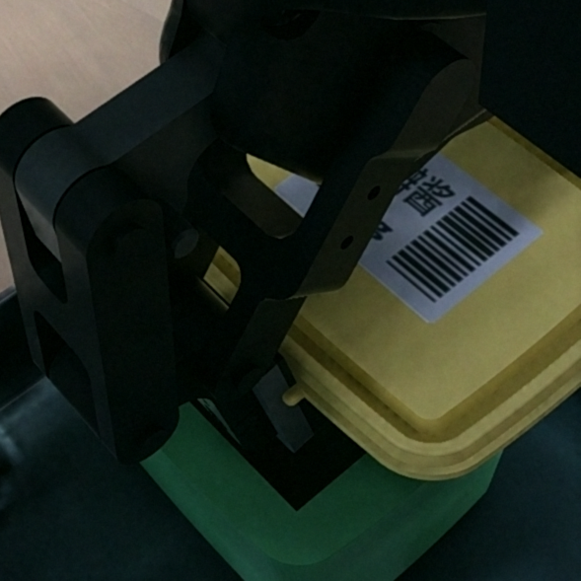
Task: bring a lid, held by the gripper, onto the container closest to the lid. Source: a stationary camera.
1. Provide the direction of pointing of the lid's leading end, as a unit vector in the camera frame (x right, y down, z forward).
[0.11, 0.61, 0.78]

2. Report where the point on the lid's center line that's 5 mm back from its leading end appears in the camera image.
[393, 223]

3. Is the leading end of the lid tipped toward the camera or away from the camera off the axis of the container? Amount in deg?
1 degree away

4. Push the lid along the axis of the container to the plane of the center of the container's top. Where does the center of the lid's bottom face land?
[392, 299]

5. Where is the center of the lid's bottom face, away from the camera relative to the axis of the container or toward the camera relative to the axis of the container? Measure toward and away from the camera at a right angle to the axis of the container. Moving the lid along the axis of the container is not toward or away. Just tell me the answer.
Away

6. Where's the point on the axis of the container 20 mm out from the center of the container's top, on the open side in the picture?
[277, 274]

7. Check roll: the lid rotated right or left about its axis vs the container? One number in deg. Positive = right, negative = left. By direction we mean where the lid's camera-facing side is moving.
+1

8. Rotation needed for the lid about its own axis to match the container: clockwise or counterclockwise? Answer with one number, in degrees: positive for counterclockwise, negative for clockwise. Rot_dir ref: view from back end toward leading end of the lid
-1

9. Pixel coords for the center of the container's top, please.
[283, 332]

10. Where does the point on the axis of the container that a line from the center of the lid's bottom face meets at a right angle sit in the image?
[277, 273]

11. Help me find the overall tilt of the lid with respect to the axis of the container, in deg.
1
